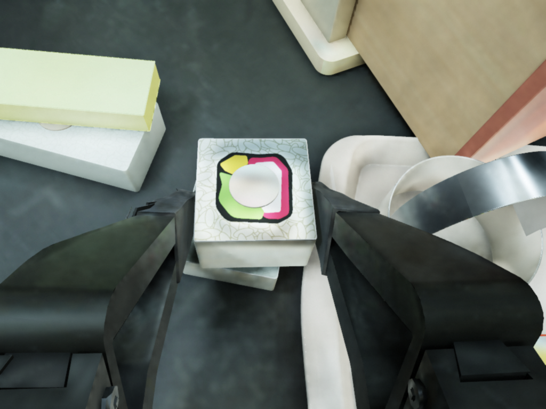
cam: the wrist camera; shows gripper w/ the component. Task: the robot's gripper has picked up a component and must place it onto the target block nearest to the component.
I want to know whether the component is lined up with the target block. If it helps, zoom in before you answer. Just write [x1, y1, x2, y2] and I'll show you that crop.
[150, 120, 410, 380]
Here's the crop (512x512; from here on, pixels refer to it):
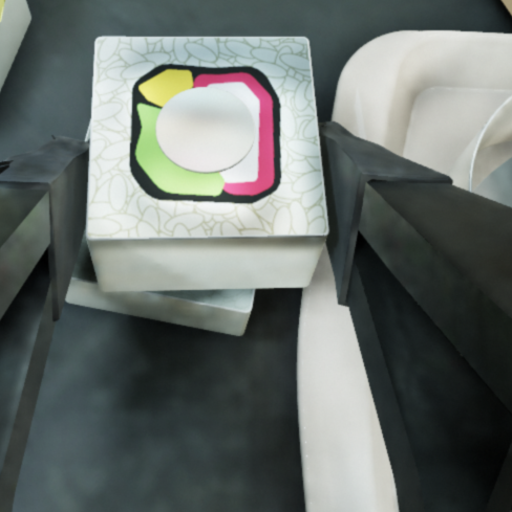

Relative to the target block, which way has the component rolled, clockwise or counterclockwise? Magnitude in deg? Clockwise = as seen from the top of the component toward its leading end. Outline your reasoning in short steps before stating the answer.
Across its leading end, its midline runs from [103, 195] to [301, 193]
Matched to the target block, that would run from [106, 176] to [300, 212]
So it's rolled about 13° counterclockwise
=> counterclockwise, 13 degrees

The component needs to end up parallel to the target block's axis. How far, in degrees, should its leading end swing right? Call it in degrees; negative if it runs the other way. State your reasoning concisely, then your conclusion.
Leading end at [203, 194]
20 mm back along its center line: [205, 140]
If it were straight, that would be at [205, 151]
The difference has a component of 0.5 px right
At about 6.12 px/mm, that's 0.5 / 6.12 = 0.1 mm
Its top leans asin(0.1 / 20) = 0° that way
=> 0

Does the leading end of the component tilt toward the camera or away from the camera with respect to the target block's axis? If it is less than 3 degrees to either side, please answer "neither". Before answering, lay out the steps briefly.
If it were straight, the component would be seen about 20° from end-on
It's seen about 27° from end-on
Its top leans 27 - 20 = 7° away from the camera, so its leading end points toward the camera
=> toward

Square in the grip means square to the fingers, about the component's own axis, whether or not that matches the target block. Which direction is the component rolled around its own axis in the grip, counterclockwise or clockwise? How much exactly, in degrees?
counterclockwise, 1 degree

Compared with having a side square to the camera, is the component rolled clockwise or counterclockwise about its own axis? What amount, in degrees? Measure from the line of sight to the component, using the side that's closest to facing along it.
counterclockwise, 3 degrees

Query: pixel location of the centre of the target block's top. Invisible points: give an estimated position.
[170, 199]

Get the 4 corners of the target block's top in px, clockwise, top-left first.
[95, 95], [284, 131], [252, 314], [44, 274]

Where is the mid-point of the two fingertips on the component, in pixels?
[203, 148]

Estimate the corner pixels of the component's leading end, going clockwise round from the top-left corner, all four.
[106, 109], [293, 108], [309, 289], [99, 293]

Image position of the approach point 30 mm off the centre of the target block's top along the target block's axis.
[166, 133]

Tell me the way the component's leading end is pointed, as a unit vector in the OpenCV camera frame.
[-0.06, 0.48, 0.88]

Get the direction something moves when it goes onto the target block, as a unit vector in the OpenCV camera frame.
[-0.06, 0.38, 0.92]

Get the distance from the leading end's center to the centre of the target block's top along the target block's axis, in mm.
3.5 mm

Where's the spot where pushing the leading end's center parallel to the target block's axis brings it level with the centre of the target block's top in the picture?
[202, 201]

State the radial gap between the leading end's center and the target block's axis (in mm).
6.2 mm
